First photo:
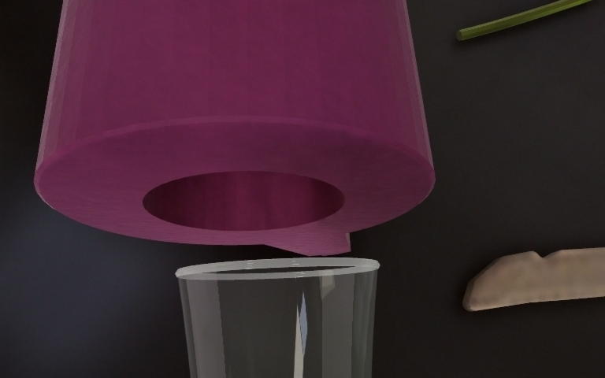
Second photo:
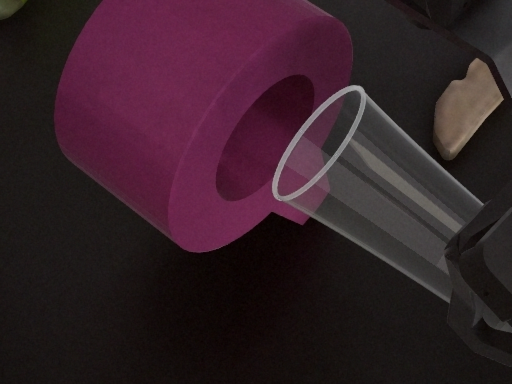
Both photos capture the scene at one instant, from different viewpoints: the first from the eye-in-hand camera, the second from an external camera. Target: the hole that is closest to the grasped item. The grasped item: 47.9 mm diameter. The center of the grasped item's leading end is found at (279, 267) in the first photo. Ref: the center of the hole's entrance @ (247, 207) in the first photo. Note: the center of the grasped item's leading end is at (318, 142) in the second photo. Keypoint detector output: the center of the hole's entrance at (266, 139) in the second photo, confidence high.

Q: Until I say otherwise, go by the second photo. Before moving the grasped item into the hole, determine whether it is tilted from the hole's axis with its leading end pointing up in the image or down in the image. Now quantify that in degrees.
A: 3° up
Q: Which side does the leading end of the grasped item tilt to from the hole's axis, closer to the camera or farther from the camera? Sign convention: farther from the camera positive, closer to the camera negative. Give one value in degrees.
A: -4
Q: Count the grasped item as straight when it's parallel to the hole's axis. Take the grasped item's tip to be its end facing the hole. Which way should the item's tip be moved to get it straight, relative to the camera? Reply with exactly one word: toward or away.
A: away
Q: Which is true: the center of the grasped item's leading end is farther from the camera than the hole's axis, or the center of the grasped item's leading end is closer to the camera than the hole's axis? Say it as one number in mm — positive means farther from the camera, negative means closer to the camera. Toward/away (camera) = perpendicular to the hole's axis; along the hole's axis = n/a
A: 0
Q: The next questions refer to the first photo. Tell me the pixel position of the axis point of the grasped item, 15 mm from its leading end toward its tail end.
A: (281, 332)
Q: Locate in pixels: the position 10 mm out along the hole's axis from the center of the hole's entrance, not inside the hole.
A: (247, 244)
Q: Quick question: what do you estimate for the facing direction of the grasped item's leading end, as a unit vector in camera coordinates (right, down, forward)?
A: [-0.05, -0.97, 0.24]
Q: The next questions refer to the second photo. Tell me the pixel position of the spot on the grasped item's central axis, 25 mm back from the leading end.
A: (374, 185)
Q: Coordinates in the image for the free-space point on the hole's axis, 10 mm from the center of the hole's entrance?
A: (288, 154)
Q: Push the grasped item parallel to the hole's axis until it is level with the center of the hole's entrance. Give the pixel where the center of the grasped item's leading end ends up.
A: (281, 117)
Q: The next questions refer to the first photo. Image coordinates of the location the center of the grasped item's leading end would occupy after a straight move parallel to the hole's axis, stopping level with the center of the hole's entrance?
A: (276, 201)
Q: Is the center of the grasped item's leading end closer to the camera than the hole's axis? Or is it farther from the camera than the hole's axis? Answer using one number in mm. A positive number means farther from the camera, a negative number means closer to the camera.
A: -5
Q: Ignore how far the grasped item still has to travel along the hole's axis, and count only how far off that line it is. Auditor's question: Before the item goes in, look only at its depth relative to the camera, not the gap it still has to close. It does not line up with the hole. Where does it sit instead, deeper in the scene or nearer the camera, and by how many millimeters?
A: Nearer the camera, 5 mm
